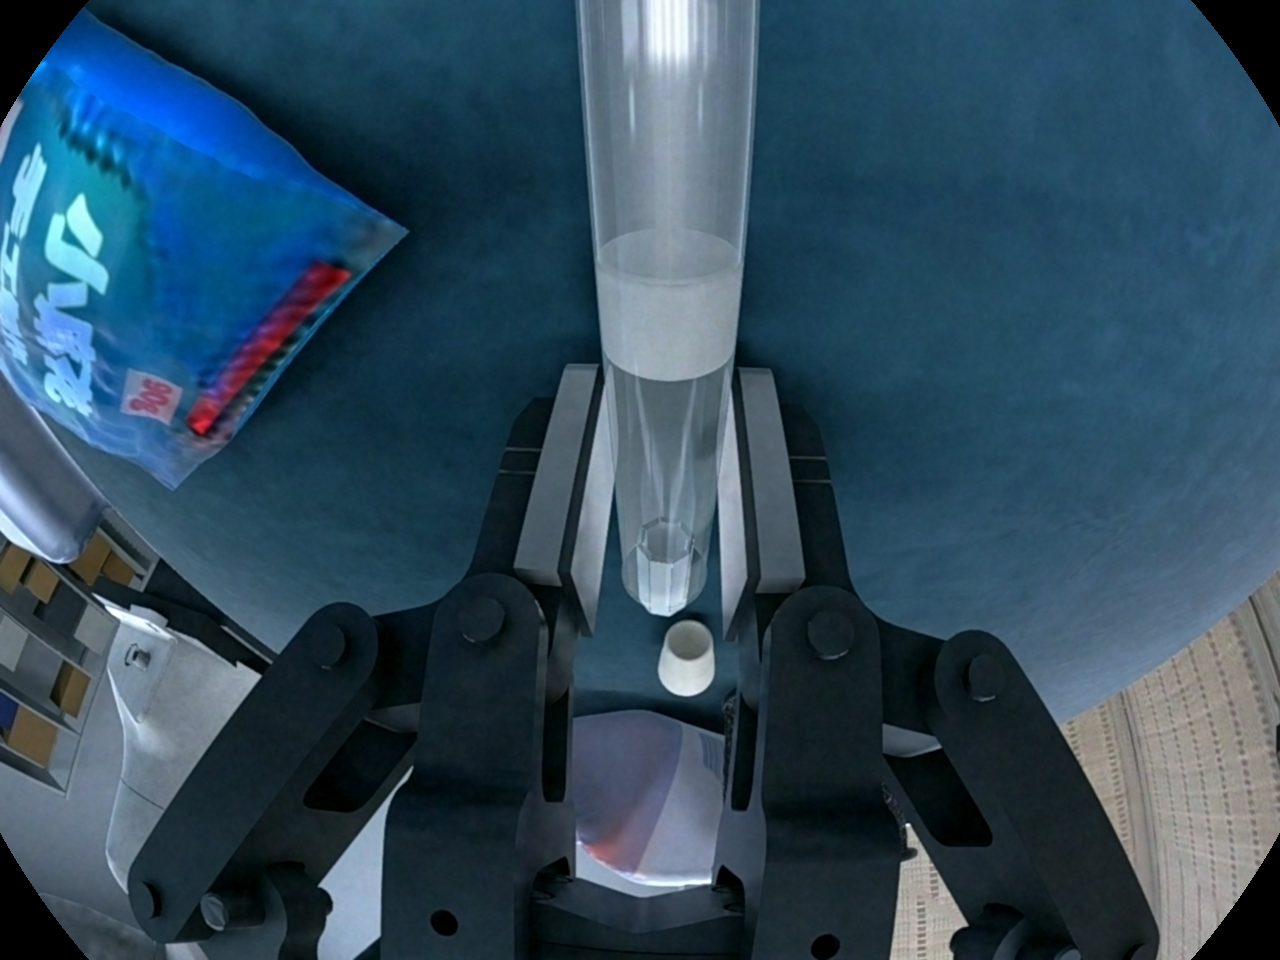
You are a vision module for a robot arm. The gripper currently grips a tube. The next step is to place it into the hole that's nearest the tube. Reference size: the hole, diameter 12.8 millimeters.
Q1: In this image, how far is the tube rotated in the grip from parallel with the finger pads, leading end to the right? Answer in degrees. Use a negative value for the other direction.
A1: 0
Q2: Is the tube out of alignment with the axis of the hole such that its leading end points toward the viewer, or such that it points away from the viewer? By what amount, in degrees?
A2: 1 degree away
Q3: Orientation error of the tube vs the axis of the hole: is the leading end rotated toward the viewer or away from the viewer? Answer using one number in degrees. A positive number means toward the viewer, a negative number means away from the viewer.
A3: -1
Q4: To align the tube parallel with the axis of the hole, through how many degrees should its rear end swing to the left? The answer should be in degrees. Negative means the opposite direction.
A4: 1
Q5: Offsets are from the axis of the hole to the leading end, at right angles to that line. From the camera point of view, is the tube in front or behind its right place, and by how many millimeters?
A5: In front, 2 mm
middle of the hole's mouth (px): (688, 640)
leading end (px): (663, 594)
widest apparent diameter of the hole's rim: 42 px
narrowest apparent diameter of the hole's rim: 38 px
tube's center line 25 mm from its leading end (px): (665, 537)
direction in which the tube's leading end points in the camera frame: [0.03, 0.66, 0.75]
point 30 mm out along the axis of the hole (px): (692, 593)
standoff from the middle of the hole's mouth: 0.033 m
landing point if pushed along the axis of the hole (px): (665, 645)
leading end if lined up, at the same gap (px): (692, 588)
